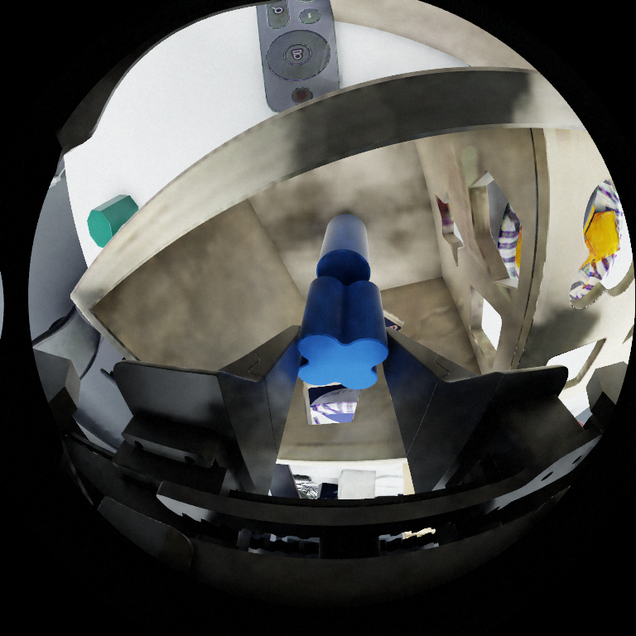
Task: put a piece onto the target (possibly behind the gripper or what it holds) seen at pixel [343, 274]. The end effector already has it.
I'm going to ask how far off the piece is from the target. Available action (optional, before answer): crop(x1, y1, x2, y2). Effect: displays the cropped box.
crop(230, 250, 400, 420)
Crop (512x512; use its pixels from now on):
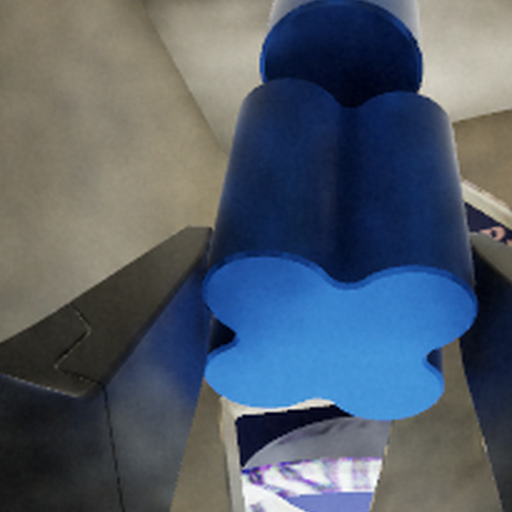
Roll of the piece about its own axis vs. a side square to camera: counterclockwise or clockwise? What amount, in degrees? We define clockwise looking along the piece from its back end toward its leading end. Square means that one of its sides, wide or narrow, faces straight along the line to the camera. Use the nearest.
Clockwise, 6°
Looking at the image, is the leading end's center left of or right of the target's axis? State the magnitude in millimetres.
Right, 0.9 mm
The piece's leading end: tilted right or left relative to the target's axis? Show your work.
Leading end at (338, 168)
30 mm back along its center line: (333, 298)
If it were straight, that would be at (328, 299)
The difference has a component of 5.5 px right
At about 6.75 px/mm, that's 5.5 / 6.75 = 0.8 mm
Its back end leans asin(0.8 / 30) = 2° that way, so its leading end points left
Final answer: Left
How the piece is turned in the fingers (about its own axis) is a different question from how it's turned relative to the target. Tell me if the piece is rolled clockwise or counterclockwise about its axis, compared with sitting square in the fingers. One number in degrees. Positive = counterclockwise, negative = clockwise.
-3
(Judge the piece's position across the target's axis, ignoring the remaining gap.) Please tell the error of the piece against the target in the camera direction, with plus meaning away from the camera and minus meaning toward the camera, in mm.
+14.0 mm
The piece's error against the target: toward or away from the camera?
Away
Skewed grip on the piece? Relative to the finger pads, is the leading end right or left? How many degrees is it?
Right, 4°
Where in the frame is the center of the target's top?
(341, 73)
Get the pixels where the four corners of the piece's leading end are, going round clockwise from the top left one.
(240, 70), (462, 96), (419, 250), (233, 230)
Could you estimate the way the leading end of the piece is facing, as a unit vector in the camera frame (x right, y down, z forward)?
[0.10, -0.68, 0.73]
